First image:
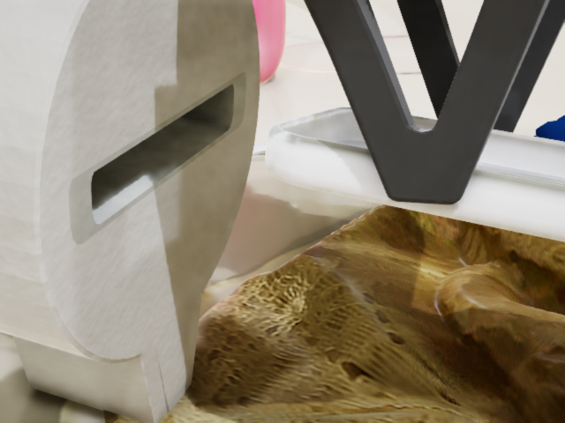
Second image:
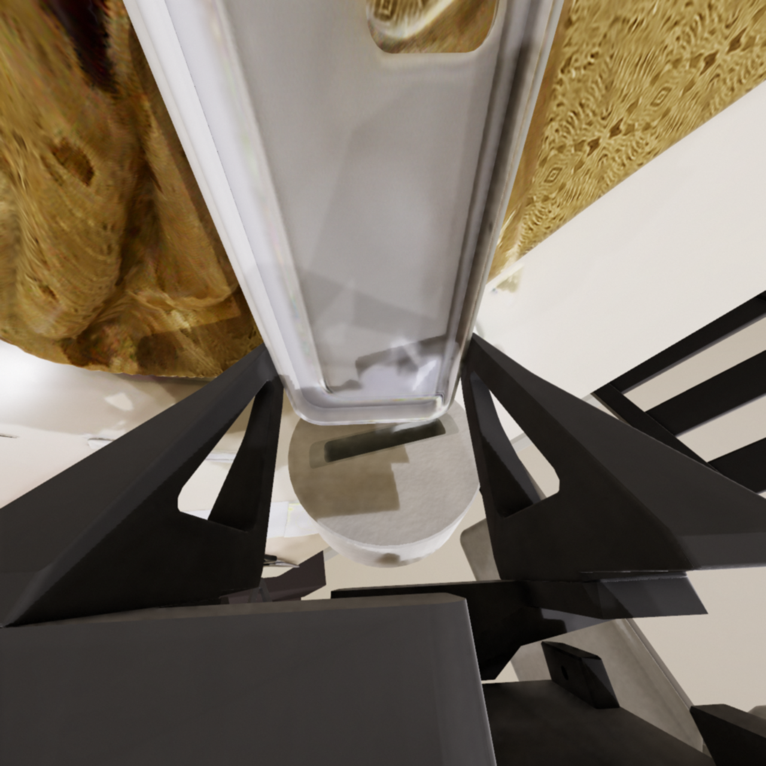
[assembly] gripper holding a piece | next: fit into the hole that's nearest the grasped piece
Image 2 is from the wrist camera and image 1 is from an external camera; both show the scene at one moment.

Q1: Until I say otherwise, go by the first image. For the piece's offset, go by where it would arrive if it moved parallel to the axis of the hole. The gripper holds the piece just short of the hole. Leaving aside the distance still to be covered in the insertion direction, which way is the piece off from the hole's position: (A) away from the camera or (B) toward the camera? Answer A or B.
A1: A

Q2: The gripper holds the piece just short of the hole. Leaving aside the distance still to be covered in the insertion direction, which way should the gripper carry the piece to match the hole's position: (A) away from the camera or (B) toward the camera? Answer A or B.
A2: B

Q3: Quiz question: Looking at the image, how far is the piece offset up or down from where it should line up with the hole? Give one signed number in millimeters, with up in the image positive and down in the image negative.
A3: +9.5 mm

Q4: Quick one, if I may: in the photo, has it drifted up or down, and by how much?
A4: Up, 9.5 mm

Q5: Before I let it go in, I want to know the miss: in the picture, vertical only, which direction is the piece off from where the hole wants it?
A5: Up
